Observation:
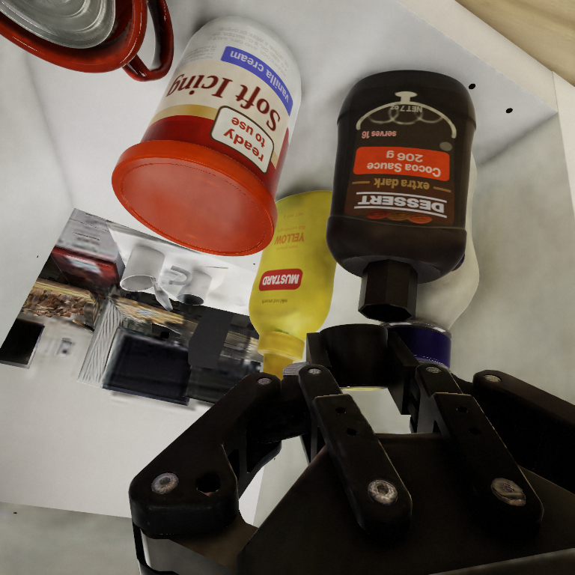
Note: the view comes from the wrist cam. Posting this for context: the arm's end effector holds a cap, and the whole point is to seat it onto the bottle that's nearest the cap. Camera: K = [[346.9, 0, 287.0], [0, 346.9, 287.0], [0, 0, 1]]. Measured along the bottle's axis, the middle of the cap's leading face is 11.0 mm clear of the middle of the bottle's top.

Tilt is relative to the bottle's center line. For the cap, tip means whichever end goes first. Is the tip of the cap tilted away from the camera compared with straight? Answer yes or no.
no
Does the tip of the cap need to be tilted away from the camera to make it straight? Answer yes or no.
yes
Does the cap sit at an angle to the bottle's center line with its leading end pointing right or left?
left
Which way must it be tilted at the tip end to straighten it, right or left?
right
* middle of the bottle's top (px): (385, 313)
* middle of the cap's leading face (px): (352, 331)
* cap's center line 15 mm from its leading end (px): (355, 363)
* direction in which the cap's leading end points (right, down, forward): [-0.01, -0.94, 0.35]
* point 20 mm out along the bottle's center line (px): (381, 354)
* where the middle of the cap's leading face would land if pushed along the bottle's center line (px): (355, 310)
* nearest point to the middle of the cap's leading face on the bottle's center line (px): (383, 335)
